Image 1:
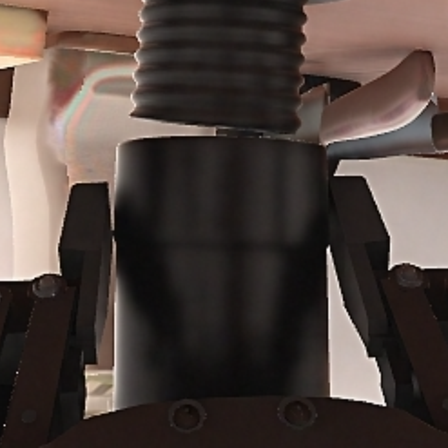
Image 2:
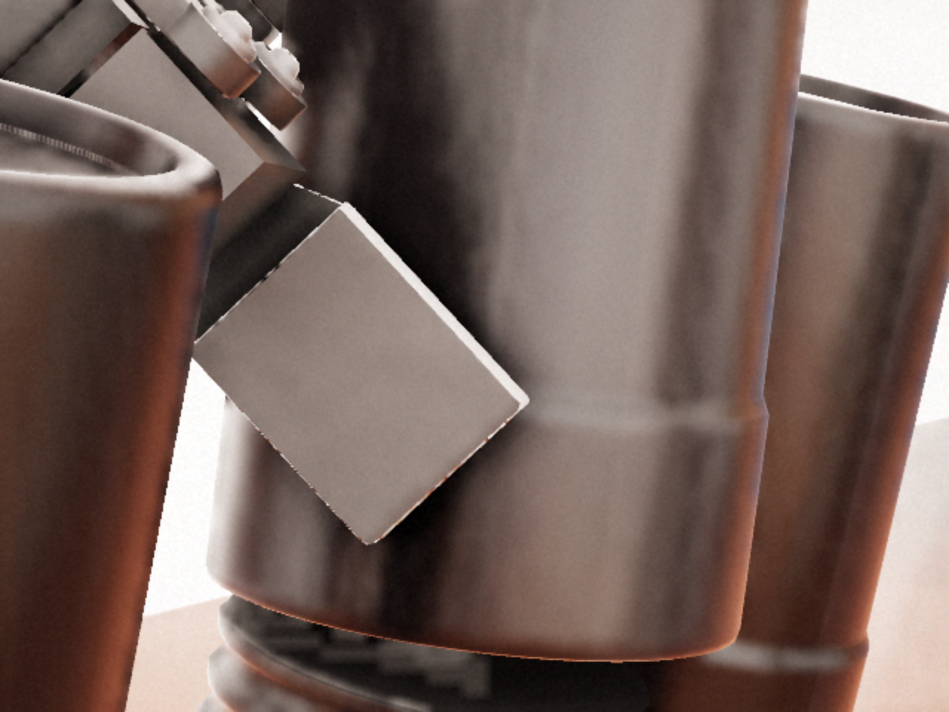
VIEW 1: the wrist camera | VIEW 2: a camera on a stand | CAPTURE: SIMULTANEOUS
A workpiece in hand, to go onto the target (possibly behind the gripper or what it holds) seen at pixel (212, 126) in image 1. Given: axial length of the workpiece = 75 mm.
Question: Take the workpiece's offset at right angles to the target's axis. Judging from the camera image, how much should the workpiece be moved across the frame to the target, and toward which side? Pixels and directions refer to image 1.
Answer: 2.0 mm toward the left
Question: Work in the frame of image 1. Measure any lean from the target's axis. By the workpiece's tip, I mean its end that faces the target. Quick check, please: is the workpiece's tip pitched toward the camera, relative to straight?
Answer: No
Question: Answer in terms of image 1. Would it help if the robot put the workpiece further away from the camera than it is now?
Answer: No
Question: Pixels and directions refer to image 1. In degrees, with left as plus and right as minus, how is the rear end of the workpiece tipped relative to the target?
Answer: -4°
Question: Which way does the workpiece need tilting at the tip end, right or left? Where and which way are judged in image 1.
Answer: Right
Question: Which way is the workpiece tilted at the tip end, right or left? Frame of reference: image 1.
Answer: Left
